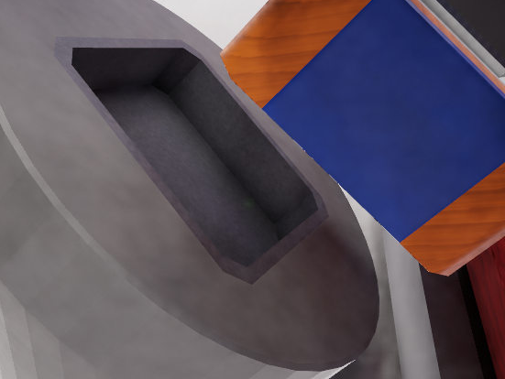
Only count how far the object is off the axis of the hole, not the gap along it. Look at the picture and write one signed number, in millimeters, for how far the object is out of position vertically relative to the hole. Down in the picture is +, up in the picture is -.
+20.7 mm
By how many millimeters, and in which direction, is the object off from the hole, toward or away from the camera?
6.6 mm toward the camera
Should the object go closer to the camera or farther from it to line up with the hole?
Farther
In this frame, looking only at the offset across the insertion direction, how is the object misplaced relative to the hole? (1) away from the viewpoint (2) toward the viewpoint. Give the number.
2
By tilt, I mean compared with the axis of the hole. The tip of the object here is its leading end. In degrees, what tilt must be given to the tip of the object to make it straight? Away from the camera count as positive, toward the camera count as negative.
-3°
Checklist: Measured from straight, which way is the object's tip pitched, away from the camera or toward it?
The tip is pitched 3° away from the camera.
